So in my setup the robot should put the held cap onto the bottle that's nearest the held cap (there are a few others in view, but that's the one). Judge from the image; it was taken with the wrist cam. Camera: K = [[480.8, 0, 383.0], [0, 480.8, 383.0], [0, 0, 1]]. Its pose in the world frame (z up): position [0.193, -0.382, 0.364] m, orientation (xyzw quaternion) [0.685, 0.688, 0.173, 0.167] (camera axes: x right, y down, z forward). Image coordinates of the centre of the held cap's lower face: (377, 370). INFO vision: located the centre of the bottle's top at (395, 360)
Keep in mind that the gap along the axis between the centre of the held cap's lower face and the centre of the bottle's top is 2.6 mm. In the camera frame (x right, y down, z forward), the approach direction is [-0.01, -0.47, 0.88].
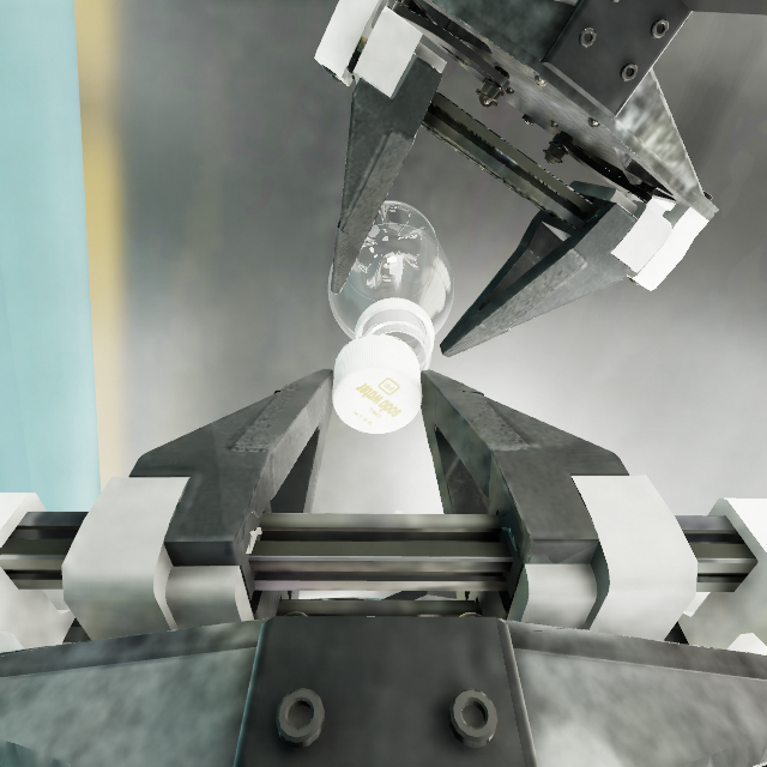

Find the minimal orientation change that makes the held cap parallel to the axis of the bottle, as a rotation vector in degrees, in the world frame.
[0, -9, 0]
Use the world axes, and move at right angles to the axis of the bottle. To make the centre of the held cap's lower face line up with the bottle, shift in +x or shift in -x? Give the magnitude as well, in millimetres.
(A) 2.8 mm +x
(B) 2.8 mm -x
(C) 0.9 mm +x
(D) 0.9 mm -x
B
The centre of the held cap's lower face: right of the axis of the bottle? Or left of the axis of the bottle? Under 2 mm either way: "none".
left
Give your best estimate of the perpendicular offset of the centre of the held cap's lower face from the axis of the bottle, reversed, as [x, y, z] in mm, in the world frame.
[-2.8, 6.8, 0.0]
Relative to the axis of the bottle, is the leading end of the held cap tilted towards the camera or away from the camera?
towards
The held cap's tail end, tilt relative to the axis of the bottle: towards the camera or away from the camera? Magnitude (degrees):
away, 9°
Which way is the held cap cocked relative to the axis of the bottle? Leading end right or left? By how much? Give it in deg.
0°
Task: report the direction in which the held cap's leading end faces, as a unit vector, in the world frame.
[-0.15, -0.01, -0.99]
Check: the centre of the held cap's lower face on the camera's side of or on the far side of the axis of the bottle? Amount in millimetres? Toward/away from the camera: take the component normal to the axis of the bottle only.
far side, 2.6 mm
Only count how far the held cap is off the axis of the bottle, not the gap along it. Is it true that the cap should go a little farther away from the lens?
No
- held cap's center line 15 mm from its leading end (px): (377, 395)
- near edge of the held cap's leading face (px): (375, 332)
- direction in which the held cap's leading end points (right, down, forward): [-0.01, -0.60, 0.80]
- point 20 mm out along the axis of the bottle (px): (397, 386)
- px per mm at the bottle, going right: 2.8
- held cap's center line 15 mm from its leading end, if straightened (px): (376, 390)
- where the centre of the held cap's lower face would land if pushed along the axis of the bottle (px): (377, 366)
